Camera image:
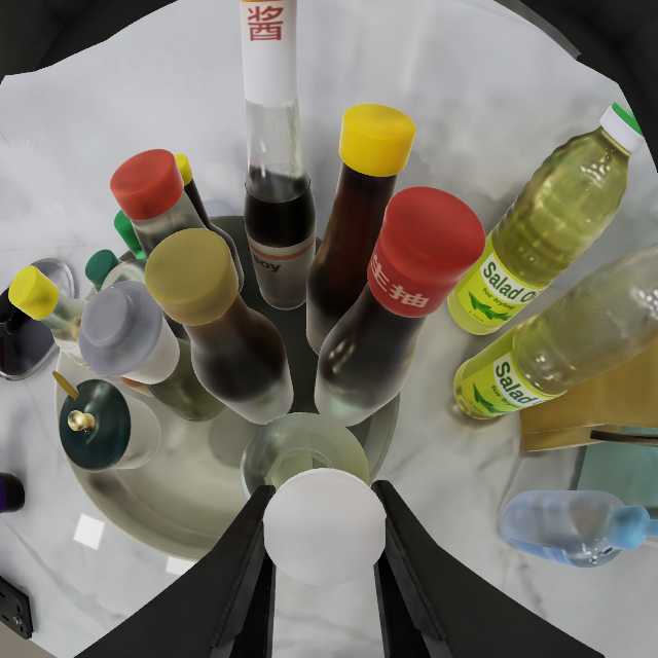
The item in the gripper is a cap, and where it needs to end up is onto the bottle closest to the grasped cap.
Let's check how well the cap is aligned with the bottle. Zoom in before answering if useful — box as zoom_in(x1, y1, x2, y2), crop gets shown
zoom_in(220, 400, 430, 610)
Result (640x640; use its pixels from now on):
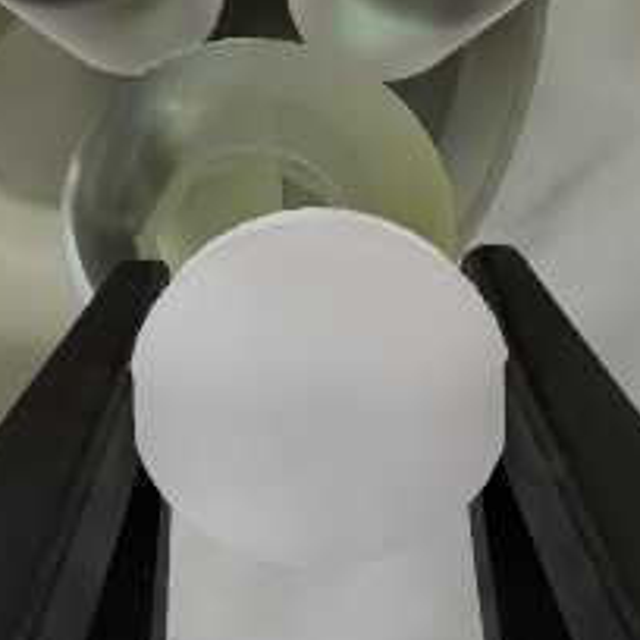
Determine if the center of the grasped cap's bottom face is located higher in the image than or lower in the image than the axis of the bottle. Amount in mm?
Lower, 8.6 mm
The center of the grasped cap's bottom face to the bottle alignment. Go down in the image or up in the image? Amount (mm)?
Up, 8.6 mm
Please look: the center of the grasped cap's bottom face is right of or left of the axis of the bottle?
Right
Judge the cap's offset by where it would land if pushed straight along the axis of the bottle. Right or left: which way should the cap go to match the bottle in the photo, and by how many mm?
Left, 6.6 mm
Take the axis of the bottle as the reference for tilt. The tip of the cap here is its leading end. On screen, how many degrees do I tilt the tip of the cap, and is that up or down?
4°, down
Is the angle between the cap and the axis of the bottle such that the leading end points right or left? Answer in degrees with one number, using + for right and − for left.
2
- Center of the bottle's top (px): [250, 260]
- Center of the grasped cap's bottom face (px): [319, 371]
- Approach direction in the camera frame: [-0.06, 0.39, 0.92]
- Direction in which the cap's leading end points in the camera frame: [-0.03, 0.32, 0.95]
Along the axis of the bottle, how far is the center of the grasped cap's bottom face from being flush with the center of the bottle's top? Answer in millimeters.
Unclear when looking along the axis: roughly 13 to 26 mm. A side view would settle it.
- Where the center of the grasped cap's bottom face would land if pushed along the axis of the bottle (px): [308, 333]
